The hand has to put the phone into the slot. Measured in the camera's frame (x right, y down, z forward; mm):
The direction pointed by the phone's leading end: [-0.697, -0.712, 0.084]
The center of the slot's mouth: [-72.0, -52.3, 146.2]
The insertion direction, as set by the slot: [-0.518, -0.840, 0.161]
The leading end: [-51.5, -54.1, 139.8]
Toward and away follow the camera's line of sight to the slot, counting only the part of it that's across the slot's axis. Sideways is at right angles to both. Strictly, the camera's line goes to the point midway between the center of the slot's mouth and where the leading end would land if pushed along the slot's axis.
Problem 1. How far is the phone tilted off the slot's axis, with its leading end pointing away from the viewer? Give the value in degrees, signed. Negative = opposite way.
-1.8

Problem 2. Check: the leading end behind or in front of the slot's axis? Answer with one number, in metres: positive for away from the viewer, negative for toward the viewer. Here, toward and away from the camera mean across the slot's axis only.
-0.0082

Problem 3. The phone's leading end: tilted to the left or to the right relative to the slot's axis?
left

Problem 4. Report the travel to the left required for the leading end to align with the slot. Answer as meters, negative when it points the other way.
0.0171
